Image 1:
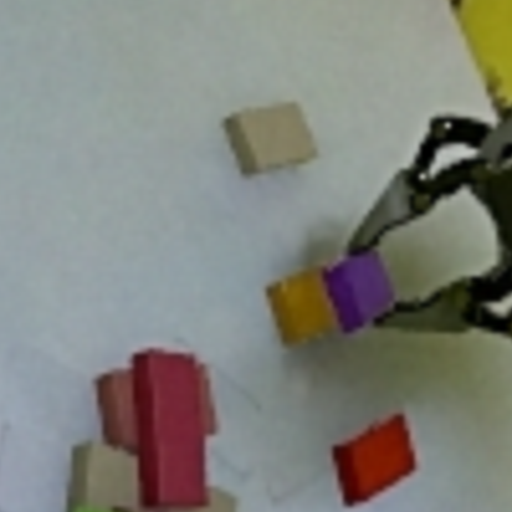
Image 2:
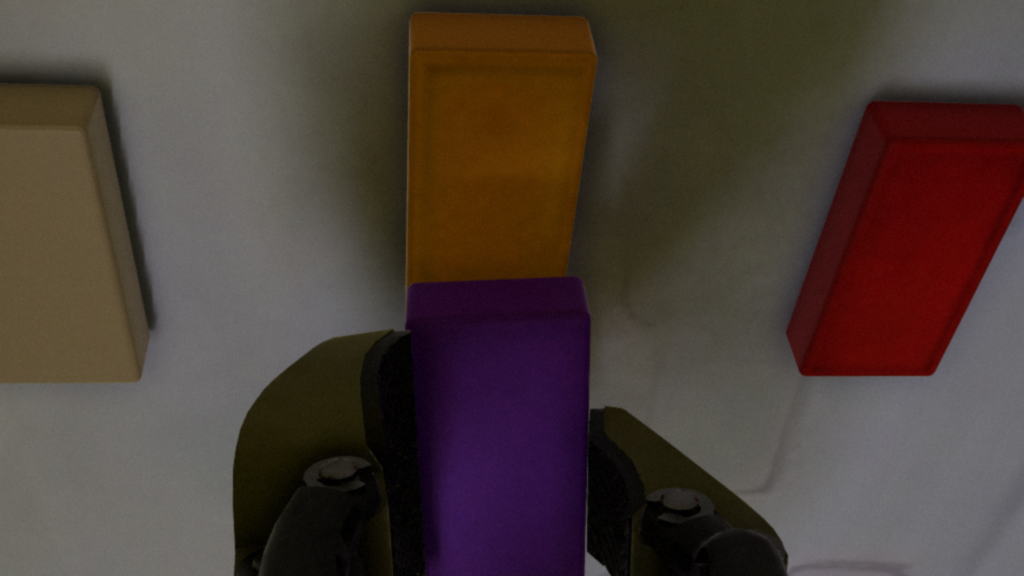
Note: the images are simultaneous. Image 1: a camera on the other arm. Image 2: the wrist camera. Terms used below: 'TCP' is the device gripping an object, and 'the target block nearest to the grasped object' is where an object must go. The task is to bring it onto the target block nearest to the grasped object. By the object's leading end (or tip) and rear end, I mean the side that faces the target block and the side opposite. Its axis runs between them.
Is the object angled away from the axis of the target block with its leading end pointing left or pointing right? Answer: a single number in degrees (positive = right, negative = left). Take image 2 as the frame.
0
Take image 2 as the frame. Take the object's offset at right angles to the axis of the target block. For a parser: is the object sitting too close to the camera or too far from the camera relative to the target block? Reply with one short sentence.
It is too far from the camera.
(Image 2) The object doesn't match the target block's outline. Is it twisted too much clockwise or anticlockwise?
anticlockwise
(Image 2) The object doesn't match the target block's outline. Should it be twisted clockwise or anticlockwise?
clockwise
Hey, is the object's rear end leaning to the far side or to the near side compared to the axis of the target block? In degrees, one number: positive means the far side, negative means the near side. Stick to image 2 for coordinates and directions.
-13
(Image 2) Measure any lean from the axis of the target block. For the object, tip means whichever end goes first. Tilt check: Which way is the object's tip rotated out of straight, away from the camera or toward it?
The tip is rotated 13° away from the camera.
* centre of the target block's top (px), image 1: (337, 292)
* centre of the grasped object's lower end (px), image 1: (349, 291)
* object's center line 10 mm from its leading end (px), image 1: (366, 284)
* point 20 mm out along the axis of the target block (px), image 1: (366, 279)
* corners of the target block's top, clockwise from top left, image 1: (280, 279), (368, 246), (387, 303), (301, 342)
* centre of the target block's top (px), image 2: (488, 269)
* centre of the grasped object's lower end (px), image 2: (498, 420)
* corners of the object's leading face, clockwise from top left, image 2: (406, 280), (583, 273), (577, 539), (425, 547)
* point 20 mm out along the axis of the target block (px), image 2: (495, 350)
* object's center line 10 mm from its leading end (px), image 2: (501, 456)
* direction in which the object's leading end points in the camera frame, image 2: [-0.06, -0.51, 0.86]
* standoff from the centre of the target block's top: 19 mm
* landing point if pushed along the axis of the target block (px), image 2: (491, 342)
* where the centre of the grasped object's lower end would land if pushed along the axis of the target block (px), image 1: (320, 303)
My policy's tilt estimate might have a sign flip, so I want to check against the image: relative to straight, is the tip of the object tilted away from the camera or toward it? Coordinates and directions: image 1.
The tip is tilted toward the camera.
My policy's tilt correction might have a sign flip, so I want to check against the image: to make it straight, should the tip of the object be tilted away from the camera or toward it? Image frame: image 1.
The tip should be tilted away from the camera.
